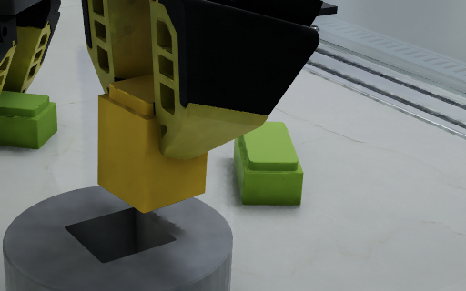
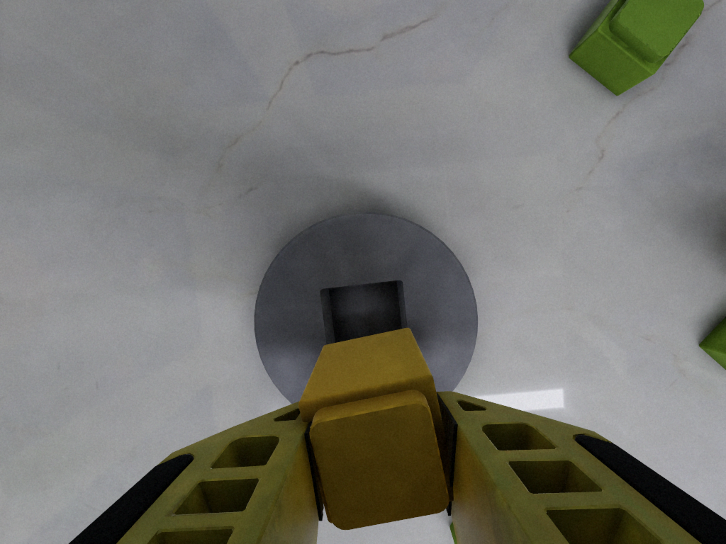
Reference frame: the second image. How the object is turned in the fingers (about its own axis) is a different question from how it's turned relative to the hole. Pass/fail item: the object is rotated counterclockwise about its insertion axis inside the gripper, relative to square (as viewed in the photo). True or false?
True
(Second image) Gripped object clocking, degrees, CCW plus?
+10°
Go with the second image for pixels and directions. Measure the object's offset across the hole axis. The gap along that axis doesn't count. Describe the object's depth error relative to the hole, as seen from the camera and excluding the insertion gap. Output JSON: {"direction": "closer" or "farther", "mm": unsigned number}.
{"direction": "farther", "mm": 15.5}
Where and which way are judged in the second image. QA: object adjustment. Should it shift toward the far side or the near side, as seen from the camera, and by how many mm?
Near side, 15.5 mm
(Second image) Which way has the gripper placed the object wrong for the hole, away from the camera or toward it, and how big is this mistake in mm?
Away from the camera, 15.5 mm.
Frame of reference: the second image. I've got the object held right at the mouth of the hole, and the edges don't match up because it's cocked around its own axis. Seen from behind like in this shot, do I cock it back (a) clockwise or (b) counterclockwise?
a
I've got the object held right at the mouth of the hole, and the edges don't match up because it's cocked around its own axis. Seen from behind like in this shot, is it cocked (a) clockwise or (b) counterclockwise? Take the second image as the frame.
b
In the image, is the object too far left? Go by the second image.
No
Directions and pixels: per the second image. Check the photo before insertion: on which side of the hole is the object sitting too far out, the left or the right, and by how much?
The right, 2.9 mm
